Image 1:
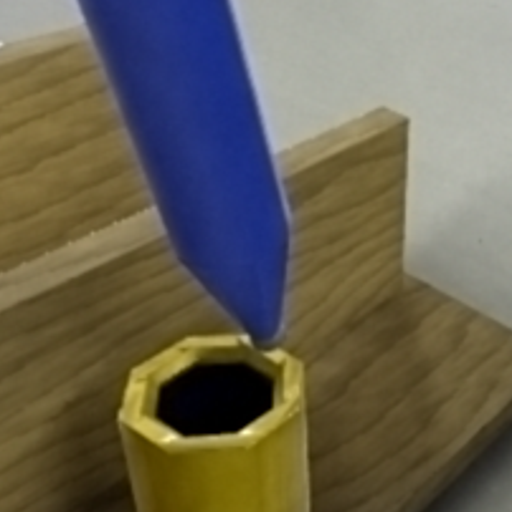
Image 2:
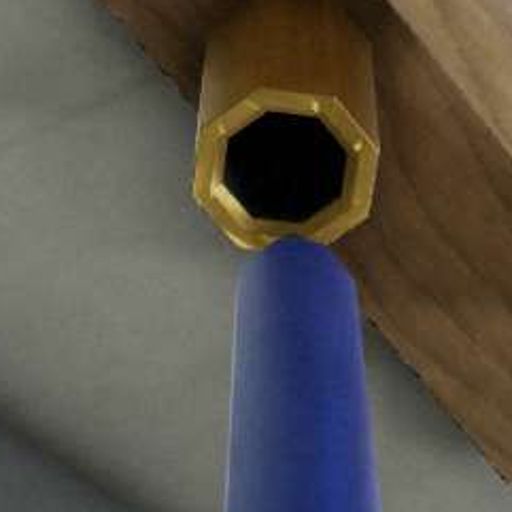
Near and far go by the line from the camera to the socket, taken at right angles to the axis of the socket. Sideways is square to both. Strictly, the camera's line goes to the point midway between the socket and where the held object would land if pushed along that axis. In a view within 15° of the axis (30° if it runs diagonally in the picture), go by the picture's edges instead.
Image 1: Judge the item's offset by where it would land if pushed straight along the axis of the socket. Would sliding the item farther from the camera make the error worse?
Yes
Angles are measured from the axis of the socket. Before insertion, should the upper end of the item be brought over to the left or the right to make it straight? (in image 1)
right
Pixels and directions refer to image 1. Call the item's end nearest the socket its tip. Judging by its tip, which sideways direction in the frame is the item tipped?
Right
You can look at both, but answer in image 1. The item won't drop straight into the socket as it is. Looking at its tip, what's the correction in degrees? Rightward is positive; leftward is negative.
-10°
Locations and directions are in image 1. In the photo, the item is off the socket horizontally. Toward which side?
The right side
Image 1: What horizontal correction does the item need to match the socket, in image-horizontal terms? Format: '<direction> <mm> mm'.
left 5.7 mm
